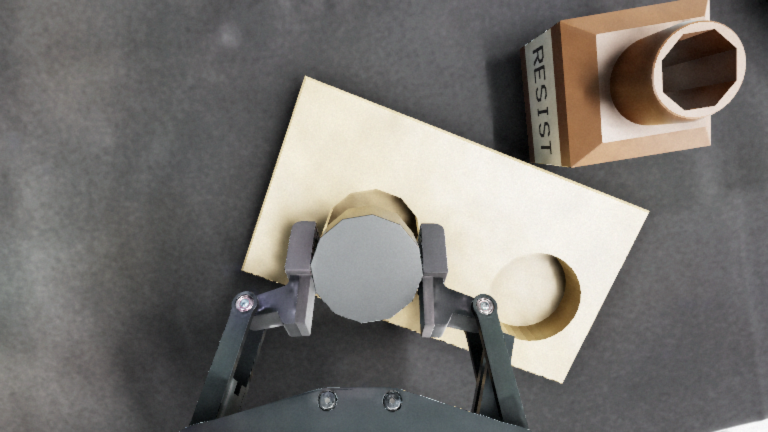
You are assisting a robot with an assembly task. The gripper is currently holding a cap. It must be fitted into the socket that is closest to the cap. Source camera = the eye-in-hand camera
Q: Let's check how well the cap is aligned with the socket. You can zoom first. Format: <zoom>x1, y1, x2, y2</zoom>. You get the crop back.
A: <zoom>250, 160, 470, 380</zoom>
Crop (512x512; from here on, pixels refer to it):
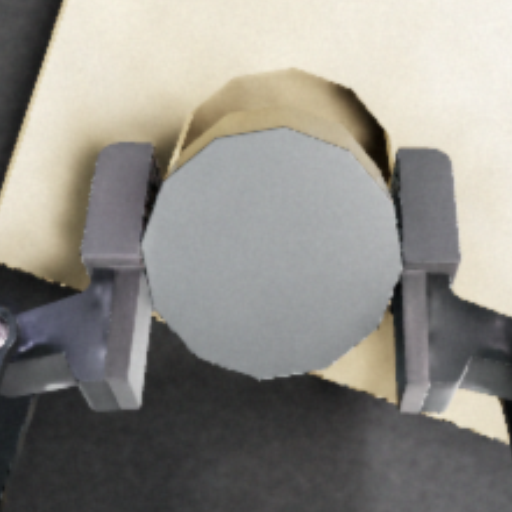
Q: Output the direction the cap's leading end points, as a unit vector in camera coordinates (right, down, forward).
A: [-0.01, -0.16, 0.99]
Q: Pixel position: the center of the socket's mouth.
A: [283, 181]
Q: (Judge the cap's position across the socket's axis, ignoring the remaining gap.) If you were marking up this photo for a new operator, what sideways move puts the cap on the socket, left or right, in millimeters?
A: Right, 1 mm
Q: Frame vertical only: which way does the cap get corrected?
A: Toward the top
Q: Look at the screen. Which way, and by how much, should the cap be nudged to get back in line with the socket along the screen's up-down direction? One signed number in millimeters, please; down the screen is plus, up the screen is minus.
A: -3 mm
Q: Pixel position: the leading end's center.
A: [276, 214]
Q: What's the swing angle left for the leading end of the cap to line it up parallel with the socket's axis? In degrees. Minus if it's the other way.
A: -1
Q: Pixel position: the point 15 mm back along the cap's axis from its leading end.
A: [273, 241]
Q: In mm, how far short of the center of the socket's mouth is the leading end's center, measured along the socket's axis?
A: Can't tell exactly when looking along the axis: roughly 4 to 20 mm. A look from the side would settle it.
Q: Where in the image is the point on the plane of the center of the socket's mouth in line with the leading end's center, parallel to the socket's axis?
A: [278, 198]
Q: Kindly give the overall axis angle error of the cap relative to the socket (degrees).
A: 1 degree
